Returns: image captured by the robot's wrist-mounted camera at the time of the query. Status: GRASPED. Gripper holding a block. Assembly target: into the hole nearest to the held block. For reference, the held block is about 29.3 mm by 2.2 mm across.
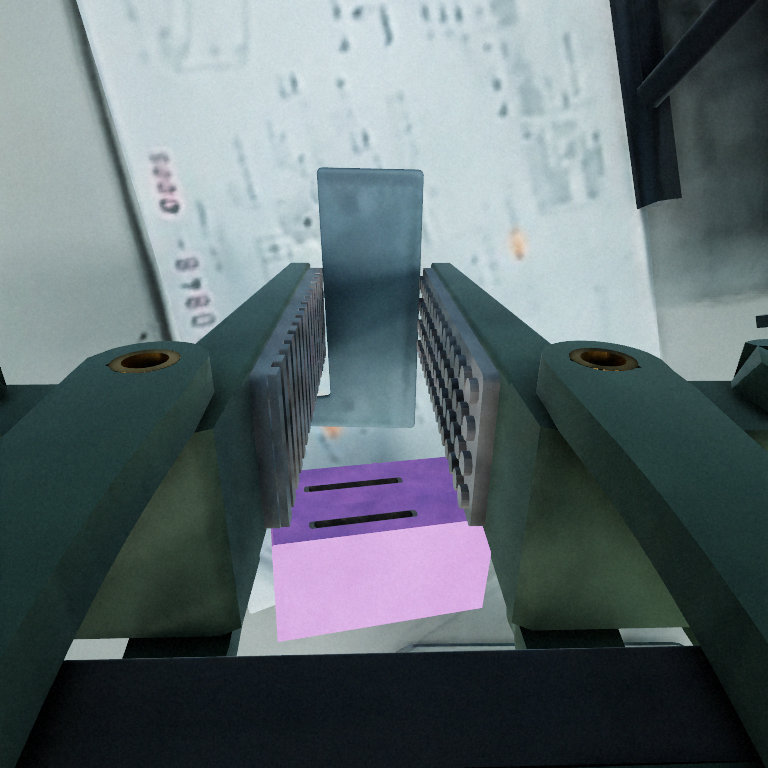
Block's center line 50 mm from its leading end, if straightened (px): (366, 237)
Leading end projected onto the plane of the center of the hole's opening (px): (359, 522)
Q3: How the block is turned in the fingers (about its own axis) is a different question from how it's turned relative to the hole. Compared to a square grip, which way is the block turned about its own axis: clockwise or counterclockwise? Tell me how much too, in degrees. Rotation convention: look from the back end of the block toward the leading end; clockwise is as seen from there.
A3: Clockwise, 1 degree
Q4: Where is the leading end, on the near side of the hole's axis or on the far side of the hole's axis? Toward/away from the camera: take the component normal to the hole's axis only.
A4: Near side
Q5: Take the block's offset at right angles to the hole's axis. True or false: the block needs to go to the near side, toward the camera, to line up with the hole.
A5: False
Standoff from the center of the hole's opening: 32.7 mm
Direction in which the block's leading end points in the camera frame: [-0.04, 0.89, 0.46]
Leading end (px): (361, 426)
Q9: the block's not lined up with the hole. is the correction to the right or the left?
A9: to the right
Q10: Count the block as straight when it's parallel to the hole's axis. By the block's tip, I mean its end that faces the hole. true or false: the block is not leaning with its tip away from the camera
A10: false
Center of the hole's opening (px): (364, 519)
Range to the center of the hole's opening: 15.8 cm
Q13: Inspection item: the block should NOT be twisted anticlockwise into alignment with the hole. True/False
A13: False
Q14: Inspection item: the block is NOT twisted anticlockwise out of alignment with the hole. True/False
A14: True
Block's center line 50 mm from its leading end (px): (366, 239)
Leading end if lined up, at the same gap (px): (367, 424)
